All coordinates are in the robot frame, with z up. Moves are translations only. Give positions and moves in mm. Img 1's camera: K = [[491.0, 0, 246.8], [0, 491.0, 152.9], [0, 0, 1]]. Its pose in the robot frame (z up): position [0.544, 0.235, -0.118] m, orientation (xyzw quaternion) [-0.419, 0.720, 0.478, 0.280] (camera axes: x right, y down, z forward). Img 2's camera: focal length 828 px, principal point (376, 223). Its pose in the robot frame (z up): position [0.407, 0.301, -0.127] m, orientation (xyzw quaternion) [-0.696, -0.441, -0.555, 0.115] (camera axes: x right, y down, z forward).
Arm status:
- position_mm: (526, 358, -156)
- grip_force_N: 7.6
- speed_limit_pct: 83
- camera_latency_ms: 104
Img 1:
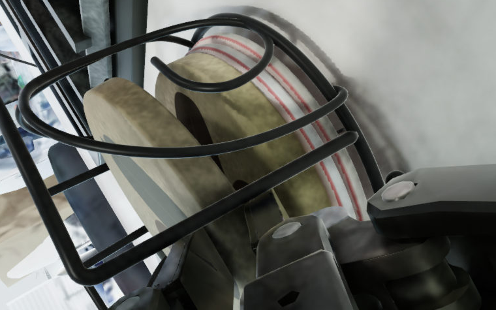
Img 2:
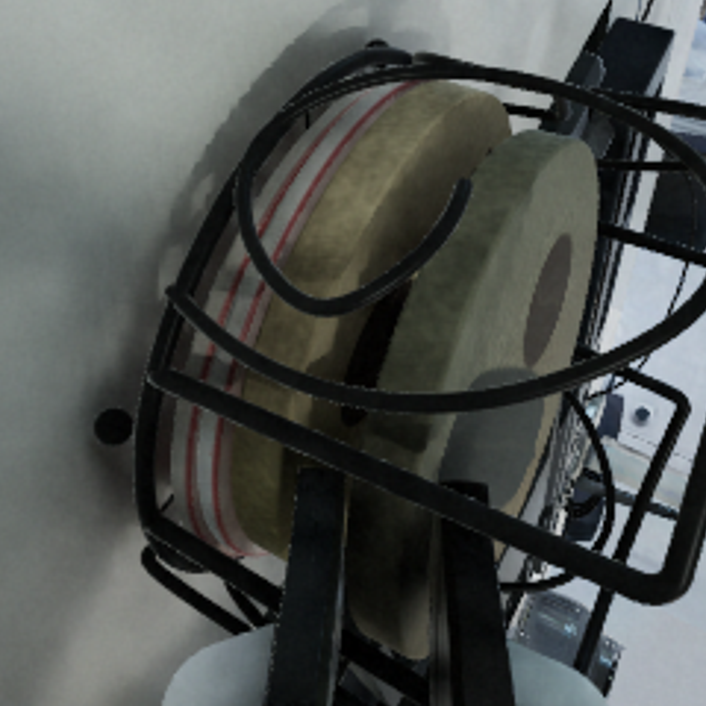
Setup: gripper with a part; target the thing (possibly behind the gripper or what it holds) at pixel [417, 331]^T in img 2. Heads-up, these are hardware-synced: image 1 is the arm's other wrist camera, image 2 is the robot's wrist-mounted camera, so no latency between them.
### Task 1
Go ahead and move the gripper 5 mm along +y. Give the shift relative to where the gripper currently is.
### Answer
(0, 5, 0)
